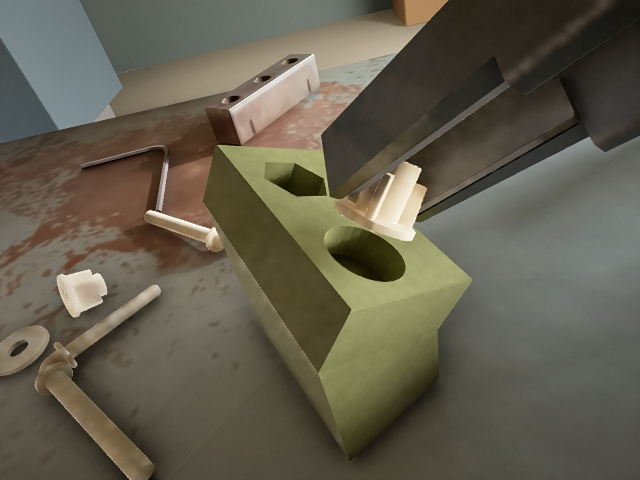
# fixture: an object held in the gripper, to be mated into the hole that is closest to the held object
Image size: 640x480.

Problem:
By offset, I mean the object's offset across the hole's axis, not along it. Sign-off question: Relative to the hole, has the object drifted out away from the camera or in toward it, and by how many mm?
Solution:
Out away from the camera, 1.4 mm

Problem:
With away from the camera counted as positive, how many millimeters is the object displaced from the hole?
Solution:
1.4 mm

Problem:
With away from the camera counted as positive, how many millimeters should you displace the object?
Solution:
-1.4 mm

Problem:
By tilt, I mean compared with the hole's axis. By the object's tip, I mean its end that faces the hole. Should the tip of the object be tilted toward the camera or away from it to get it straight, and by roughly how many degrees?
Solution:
Away from the camera, 17°

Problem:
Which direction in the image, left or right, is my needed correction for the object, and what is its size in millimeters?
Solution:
Right, 1.9 mm
